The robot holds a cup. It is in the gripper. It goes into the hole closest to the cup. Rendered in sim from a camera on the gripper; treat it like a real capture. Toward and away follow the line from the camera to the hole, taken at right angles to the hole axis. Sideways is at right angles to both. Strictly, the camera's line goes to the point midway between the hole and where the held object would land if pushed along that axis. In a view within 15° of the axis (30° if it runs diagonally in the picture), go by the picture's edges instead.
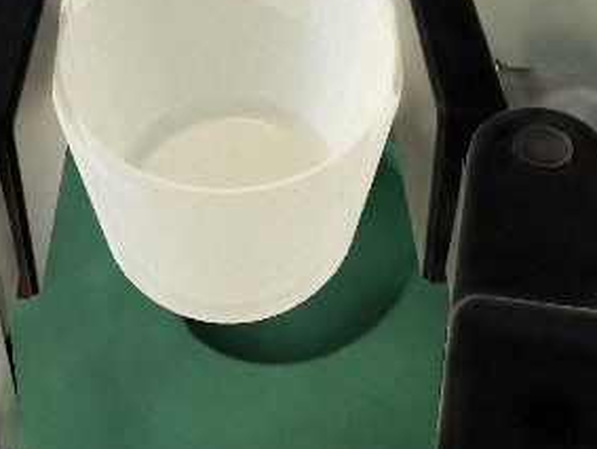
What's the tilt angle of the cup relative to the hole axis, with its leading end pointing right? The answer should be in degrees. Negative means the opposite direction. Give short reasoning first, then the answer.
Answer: Leading end at (231, 210)
30 mm back along its center line: (228, 84)
If it were straight, that would be at (163, 96)
The difference has a component of 62.8 px right
At about 8.73 px/mm, that's 62.8 / 8.73 = 7.2 mm
Its rear end leans asin(7.2 / 30) = 14° that way, so its leading end points left
Answer: -14
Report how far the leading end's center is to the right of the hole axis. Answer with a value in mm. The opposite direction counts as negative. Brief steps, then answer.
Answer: Leading end at (231, 210), hole at (285, 226)
Gap along the axis ≈ 7.2 mm
Pushed straight in, it lands at (244, 233)
Its miss has a component of 39.2 px left
Scale that way ≈ 7.21 px/mm
Offset = 39.2 / 7.21 = 5.4 mm
Answer: -5.4
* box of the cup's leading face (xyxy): [108, 108, 352, 327]
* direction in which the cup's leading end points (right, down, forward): [-0.03, 0.64, 0.77]
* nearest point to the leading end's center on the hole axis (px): (273, 203)
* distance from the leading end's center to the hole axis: 5.9 mm
